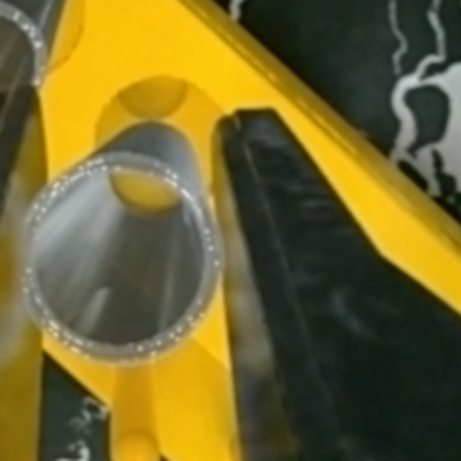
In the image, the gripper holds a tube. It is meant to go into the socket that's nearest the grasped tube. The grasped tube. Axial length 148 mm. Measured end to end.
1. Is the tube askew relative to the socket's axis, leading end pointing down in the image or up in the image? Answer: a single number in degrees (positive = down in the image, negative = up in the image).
+7
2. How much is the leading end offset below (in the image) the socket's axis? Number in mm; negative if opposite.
+3
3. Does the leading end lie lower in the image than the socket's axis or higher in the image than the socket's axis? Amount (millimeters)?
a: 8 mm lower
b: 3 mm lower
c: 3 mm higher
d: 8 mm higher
b
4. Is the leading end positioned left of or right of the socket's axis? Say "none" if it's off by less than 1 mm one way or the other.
left
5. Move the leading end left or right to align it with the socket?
right
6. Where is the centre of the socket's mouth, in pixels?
(162, 145)
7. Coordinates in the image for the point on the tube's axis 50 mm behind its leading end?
(145, 185)
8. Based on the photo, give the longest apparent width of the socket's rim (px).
139 px
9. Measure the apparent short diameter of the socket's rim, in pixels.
135 px
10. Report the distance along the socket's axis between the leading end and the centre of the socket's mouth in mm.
Hard to tell from nearly end-on: about 0 to 6 mm. A look from the side would settle it.
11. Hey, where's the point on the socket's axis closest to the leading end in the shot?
(162, 147)
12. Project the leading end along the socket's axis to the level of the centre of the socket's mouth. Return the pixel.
(151, 165)
